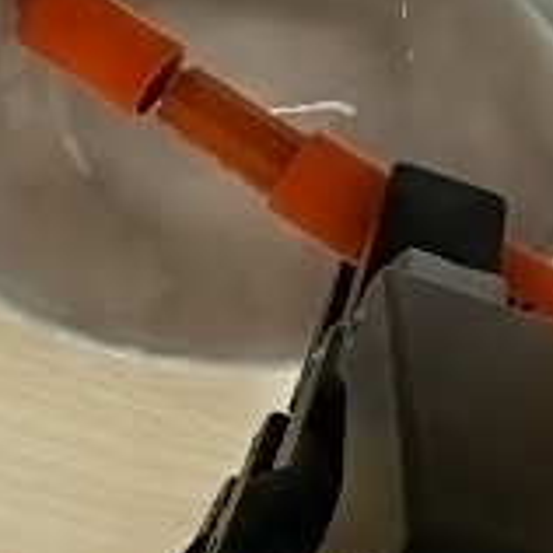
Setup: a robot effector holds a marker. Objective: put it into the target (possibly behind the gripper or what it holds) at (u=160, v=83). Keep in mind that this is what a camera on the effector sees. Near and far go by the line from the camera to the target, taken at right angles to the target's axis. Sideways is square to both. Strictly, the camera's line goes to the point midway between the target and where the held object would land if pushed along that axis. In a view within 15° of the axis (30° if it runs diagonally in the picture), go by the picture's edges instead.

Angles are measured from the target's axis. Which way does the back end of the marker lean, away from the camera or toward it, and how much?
Toward the camera, 7 degrees.
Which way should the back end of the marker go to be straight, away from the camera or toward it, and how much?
Away from the camera, 7 degrees.
